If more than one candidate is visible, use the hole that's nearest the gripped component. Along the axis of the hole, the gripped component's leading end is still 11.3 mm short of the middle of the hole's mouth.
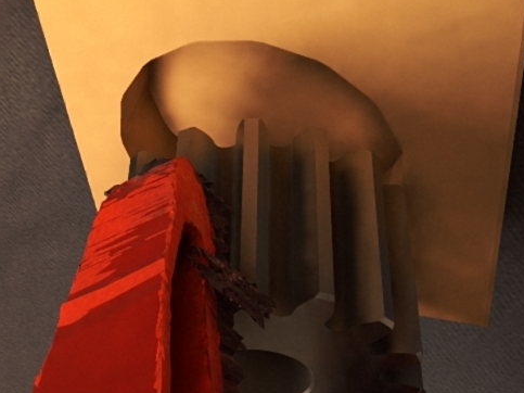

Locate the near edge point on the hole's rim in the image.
(292, 50)
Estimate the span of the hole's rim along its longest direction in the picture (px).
291
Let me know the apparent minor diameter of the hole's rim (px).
198
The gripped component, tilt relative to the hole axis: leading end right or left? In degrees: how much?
14° left
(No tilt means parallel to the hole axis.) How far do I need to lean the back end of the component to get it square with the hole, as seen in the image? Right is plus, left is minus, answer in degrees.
-14°
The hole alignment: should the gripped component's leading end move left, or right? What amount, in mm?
3.0 mm left
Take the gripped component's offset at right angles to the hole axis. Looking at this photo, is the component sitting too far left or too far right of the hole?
It's sitting too far right.
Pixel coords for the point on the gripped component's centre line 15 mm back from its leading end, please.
(253, 308)
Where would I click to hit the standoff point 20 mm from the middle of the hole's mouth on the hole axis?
(217, 256)
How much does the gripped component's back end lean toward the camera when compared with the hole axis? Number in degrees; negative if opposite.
0
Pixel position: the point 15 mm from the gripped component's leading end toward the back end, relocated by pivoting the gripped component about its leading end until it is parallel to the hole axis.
(225, 300)
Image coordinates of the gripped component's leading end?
(255, 218)
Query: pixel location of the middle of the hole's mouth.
(255, 155)
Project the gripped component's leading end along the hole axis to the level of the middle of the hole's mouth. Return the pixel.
(274, 163)
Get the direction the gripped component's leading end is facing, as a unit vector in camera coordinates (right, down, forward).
[0.08, -0.77, 0.63]
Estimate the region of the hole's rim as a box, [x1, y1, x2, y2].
[120, 40, 402, 251]
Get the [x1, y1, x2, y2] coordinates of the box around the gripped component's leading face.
[109, 117, 406, 298]
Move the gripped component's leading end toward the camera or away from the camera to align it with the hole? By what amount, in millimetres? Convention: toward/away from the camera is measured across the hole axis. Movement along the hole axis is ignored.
0.1 mm toward
